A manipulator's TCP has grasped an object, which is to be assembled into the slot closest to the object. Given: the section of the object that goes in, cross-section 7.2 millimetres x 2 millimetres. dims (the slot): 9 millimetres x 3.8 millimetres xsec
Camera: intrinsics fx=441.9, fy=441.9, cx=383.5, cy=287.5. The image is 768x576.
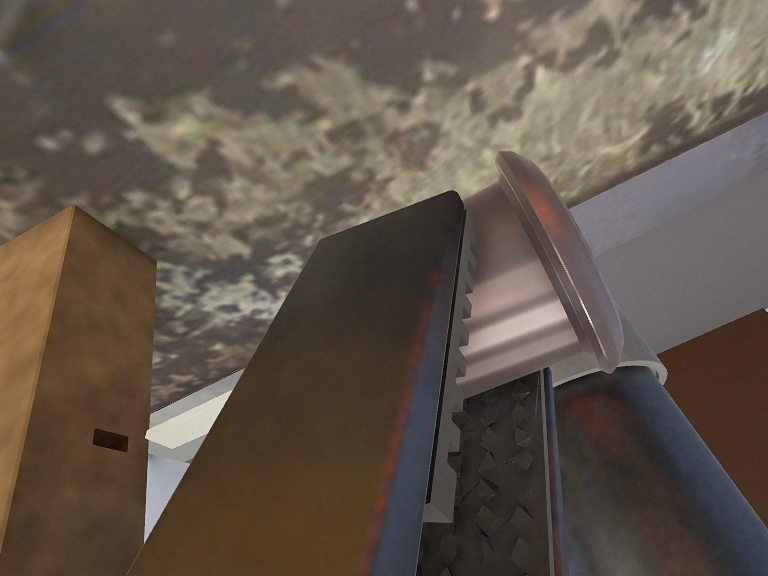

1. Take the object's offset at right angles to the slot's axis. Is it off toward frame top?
No

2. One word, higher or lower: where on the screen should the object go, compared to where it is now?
higher

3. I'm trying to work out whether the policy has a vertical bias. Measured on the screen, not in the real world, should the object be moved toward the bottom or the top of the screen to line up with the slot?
Top

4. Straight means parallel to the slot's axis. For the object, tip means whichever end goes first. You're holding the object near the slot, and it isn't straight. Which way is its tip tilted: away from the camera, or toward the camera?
away

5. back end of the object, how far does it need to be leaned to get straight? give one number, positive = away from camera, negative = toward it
+9°

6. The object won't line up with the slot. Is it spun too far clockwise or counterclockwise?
It's spun 10° too far clockwise.

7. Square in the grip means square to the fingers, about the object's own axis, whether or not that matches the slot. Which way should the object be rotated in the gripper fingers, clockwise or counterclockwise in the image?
Clockwise
